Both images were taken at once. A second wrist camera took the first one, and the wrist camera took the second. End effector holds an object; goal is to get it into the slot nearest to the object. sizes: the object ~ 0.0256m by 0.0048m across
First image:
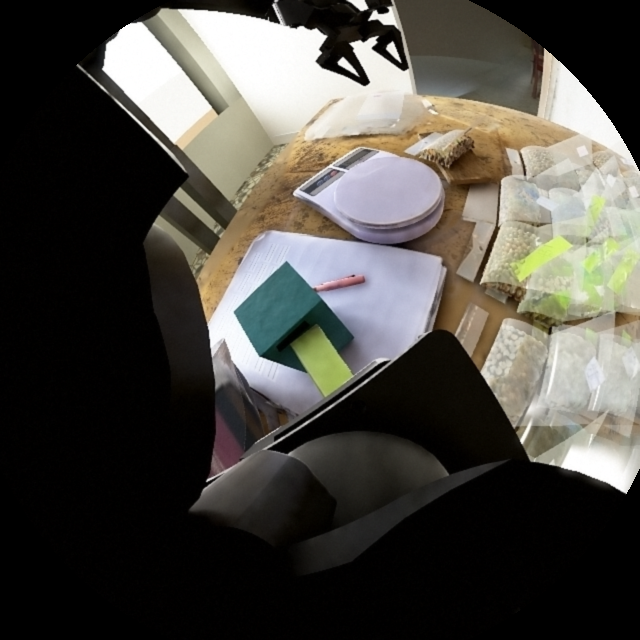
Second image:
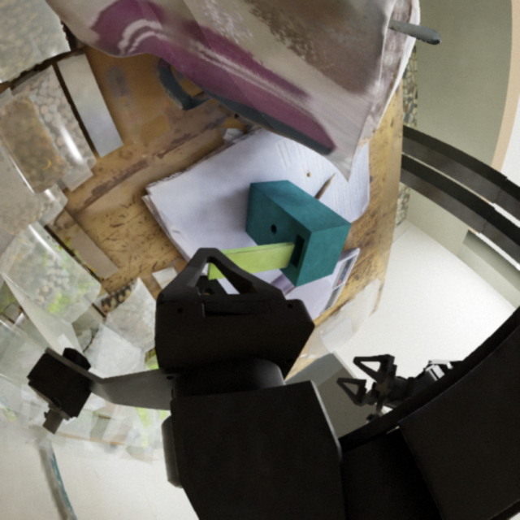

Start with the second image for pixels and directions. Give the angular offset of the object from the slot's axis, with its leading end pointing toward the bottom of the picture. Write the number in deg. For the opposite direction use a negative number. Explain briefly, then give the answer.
Leading end at (289, 254)
50 mm back along its center line: (239, 262)
If it were straight, that would be at (240, 268)
The difference has a component of 5.9 px toward the top of the picture
At about 1.24 px/mm, that's 5.9 / 1.24 = 4.8 mm
Its tail end leans asin(4.8 / 50) = 6° that way, so its leading end points toward the bottom of the picture
So: 6

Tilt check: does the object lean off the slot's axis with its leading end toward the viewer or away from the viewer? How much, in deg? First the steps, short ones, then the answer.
Leading end at (289, 254)
50 mm back along its center line: (239, 262)
If it were straight, that would be at (240, 268)
The difference has a component of 0.5 px toward the viewer
At about 0.49 px/mm, that's 0.5 / 0.49 = 1.0 mm
Its tail end leans asin(1.0 / 50) = 1° that way, so its leading end points away from the viewer
So: Away, 1 degree

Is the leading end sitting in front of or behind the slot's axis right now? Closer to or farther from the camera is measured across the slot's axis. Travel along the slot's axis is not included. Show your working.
The second image: leading end at (289, 254), slot at (297, 251)
The first image: leading end at (304, 334), slot at (291, 337)
Let g be the gap along the axis, d the offset away from the second image's camera, and s the offset downward in the second image
s ≈ 1.0 mm
In the second image it looks 7.4 mm out along the axis: 0.81 g + 0.59 d = 7.4
In the first image it looks 8.4 mm across the axis (right is positive): 0.83 d + 0.56 s = 8.4
Solving: g = 2.3 mm, d = 9.4 mm
So: Behind
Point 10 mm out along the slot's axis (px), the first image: (299, 346)
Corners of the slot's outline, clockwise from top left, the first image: (273, 349), (304, 320), (310, 325), (280, 352)
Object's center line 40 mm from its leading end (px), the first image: (333, 378)
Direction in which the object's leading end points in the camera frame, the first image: [-0.53, -0.74, 0.43]
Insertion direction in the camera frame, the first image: [-0.57, -0.67, 0.48]
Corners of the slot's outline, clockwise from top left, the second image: (297, 233), (304, 240), (296, 268), (290, 261)
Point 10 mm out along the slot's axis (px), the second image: (288, 254)
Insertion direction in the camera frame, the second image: [0.85, -0.22, 0.47]
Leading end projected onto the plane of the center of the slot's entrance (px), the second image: (291, 254)
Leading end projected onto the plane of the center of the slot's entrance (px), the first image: (302, 332)
